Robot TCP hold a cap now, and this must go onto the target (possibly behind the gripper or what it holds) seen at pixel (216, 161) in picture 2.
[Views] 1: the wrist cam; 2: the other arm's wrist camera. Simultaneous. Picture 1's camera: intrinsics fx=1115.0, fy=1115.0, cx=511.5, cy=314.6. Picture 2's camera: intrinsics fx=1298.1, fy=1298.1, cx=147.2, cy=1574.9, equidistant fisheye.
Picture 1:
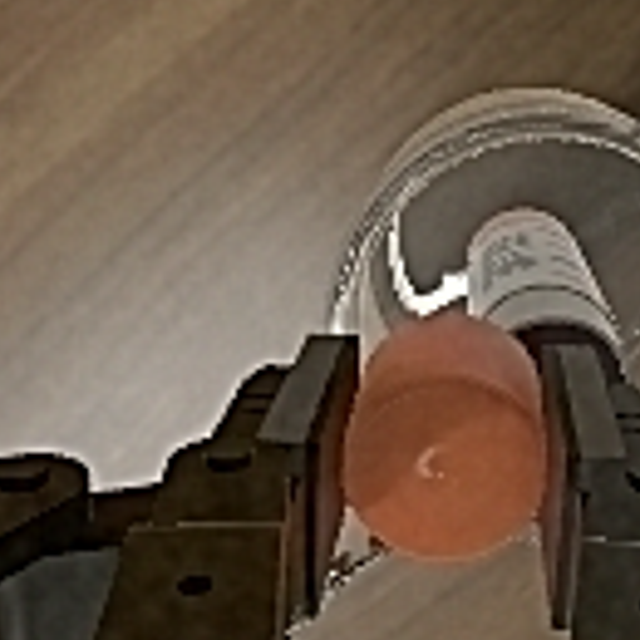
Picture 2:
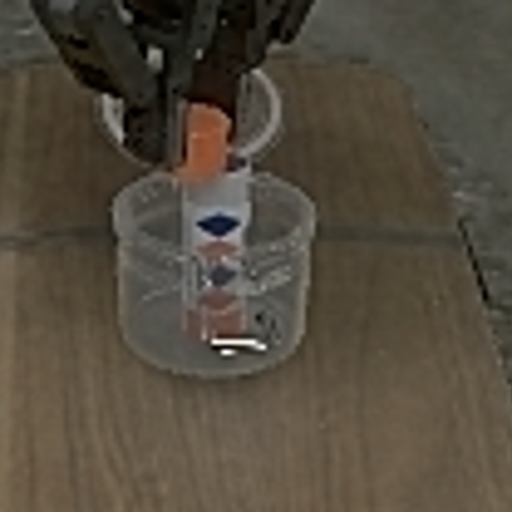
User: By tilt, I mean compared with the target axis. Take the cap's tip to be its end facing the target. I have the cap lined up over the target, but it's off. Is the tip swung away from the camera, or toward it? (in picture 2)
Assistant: Away from the camera.

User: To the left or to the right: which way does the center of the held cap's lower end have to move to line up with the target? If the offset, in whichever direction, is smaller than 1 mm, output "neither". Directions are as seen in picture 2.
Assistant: Right

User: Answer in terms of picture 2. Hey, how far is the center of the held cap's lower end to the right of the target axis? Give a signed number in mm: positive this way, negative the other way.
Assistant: -10

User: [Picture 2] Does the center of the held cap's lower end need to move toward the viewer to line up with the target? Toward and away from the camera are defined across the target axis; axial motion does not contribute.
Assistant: No

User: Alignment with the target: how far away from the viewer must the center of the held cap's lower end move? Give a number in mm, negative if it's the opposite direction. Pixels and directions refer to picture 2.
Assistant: 12
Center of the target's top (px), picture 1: (553, 394)
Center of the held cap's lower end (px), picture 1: (450, 398)
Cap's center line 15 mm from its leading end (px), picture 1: (446, 441)
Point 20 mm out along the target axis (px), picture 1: (564, 441)
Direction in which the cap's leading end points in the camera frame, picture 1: [-0.02, -0.32, 0.95]
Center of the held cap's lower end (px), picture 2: (189, 164)
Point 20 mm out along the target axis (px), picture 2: (217, 123)
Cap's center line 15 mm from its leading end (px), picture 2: (190, 136)
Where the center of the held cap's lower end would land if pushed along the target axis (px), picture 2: (189, 174)
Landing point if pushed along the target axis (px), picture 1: (450, 387)
